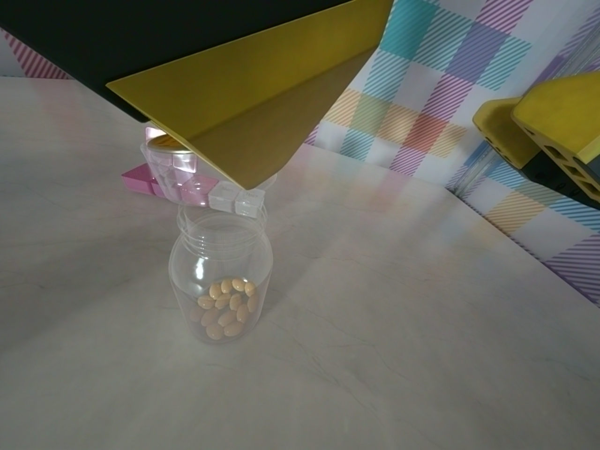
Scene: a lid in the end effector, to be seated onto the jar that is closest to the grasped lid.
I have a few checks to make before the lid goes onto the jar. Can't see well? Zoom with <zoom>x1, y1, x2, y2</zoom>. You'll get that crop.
<zoom>100, 110, 280, 290</zoom>
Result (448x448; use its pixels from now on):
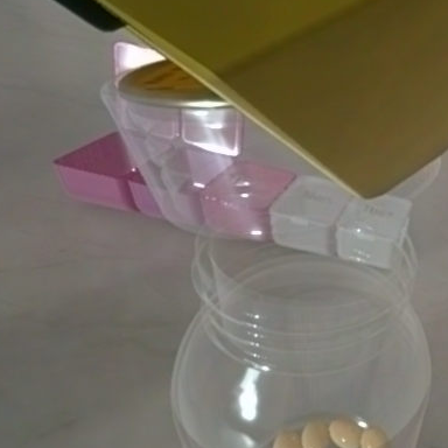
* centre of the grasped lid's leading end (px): (311, 172)
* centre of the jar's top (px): (313, 239)
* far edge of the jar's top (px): (313, 189)
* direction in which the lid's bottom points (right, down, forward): [0.02, 0.79, 0.61]
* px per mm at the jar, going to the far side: 3.5
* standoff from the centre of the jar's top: 12.3 mm
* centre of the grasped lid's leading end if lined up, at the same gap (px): (313, 173)
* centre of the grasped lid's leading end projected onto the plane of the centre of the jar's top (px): (312, 238)
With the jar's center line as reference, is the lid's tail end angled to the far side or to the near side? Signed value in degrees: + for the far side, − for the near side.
6
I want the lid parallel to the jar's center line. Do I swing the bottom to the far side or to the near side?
far side
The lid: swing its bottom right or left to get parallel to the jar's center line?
left
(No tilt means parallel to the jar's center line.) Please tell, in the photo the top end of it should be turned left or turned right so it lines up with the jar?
right
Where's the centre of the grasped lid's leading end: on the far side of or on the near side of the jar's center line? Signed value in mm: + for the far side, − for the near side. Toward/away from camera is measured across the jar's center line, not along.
0.2
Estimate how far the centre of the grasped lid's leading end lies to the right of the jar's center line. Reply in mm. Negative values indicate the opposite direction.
-0.2
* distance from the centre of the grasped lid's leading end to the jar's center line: 0.3 mm
